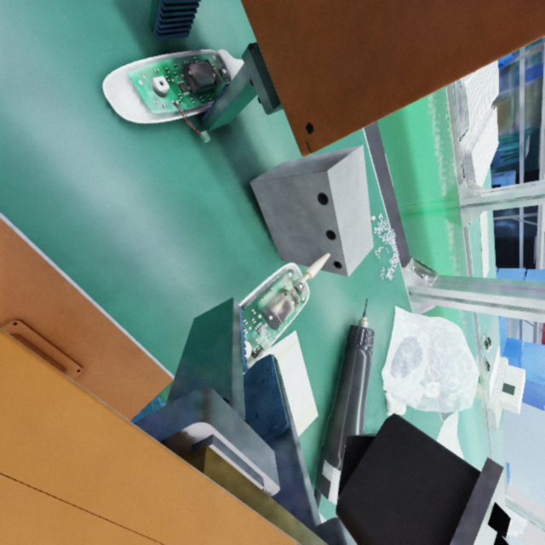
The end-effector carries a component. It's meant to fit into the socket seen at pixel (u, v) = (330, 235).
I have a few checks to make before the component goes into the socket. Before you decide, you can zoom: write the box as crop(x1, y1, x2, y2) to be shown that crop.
crop(280, 190, 380, 290)
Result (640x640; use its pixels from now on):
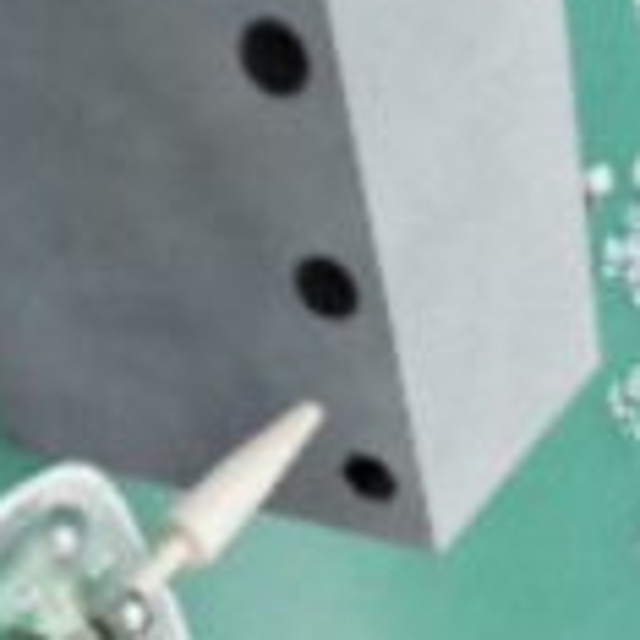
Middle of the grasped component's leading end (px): (310,411)
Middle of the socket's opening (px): (326,288)
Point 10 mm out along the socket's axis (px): (274,338)
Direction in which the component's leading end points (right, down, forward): [0.66, -0.61, 0.44]
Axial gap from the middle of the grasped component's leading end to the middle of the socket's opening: 7.3 mm
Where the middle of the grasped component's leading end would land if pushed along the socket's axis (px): (345,375)

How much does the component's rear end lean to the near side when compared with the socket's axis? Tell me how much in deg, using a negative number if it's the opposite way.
1

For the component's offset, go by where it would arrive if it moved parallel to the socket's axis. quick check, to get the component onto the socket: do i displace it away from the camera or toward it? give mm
toward the camera, 8.1 mm

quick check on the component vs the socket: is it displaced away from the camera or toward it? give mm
away from the camera, 8.1 mm

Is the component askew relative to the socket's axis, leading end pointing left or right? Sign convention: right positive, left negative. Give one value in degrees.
0
